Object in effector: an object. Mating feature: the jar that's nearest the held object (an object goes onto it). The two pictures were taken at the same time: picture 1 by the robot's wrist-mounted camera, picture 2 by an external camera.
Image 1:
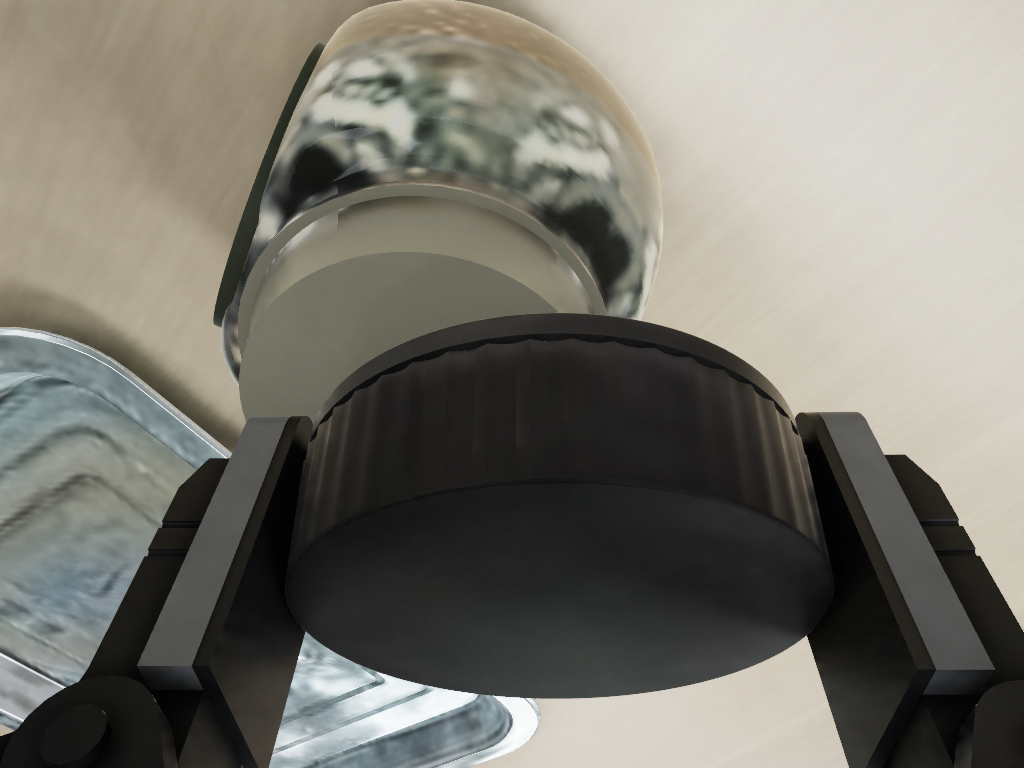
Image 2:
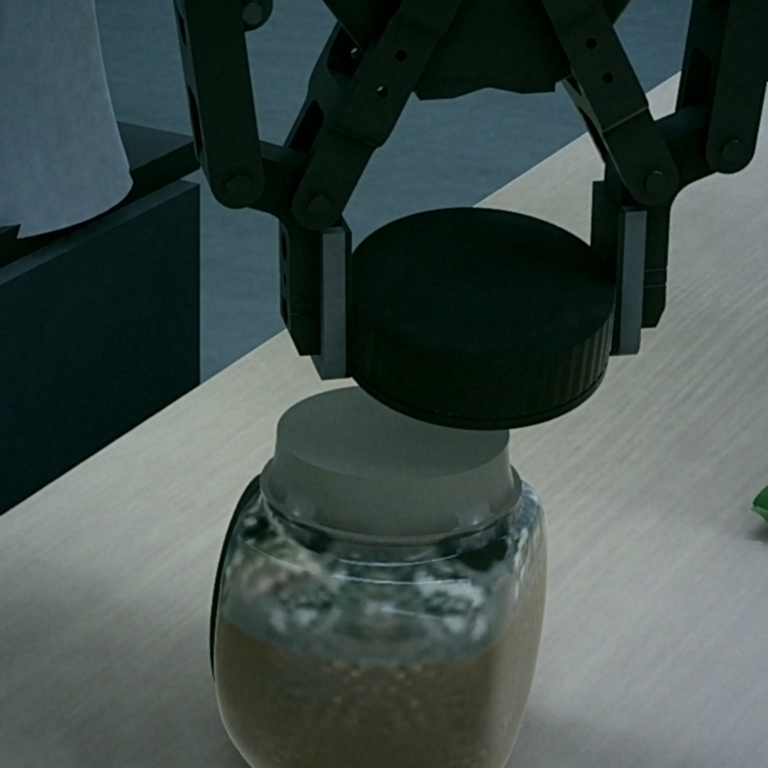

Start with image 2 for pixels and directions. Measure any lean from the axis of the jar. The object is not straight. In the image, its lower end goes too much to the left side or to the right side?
left
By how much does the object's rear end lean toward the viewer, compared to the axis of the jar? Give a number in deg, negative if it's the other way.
+14
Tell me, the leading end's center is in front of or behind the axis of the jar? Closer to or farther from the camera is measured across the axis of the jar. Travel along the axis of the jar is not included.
Behind
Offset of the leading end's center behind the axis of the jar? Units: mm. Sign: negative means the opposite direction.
+7.7
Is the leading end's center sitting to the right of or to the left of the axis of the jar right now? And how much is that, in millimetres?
Right, 18.2 mm
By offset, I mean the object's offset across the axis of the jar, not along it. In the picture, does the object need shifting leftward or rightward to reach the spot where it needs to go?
It needs shifting leftward.
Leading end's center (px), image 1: [551, 476]
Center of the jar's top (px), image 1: [420, 410]
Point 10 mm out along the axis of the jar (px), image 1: [413, 454]
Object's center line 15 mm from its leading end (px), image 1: [553, 582]
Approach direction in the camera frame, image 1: [0.00, -0.61, 0.79]
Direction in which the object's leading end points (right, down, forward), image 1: [0.01, -0.78, 0.62]
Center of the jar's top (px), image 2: [393, 430]
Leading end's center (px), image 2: [473, 348]
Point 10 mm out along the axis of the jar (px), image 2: [394, 391]
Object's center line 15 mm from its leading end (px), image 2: [478, 296]
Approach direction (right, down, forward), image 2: [-0.03, 0.92, 0.39]
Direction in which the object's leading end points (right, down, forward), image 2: [-0.05, 0.80, 0.60]
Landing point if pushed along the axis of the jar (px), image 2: [470, 419]
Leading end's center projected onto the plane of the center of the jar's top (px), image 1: [545, 391]
